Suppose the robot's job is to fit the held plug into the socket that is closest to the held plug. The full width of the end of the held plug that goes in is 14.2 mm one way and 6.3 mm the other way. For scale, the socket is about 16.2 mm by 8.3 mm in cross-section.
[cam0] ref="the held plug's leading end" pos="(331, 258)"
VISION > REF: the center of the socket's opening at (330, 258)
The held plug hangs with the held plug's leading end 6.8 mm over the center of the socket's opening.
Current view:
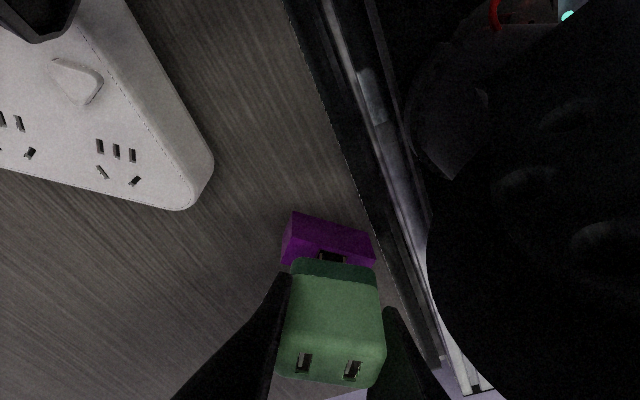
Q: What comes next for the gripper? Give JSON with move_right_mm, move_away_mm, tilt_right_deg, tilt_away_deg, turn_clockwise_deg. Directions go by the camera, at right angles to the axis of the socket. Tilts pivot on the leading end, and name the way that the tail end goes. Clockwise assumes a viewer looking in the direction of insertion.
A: {"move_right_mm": -0.4, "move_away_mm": 5.8, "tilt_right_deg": 7, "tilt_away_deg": 2, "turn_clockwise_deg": 12}
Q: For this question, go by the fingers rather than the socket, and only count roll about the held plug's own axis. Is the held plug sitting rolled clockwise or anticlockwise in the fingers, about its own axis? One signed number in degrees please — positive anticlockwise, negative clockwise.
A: +12
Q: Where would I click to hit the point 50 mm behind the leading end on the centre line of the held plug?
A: (328, 340)
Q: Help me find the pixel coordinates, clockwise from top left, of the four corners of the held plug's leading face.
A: (319, 252), (345, 256), (343, 264), (318, 260)
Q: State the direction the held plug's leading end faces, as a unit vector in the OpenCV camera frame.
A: [0.06, -0.48, 0.87]
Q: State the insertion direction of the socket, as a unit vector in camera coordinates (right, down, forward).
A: [-0.06, -0.50, 0.87]
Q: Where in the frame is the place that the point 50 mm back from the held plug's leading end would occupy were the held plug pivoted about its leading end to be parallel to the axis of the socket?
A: (343, 341)
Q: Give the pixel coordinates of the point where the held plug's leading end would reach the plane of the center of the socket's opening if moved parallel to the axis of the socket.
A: (330, 250)
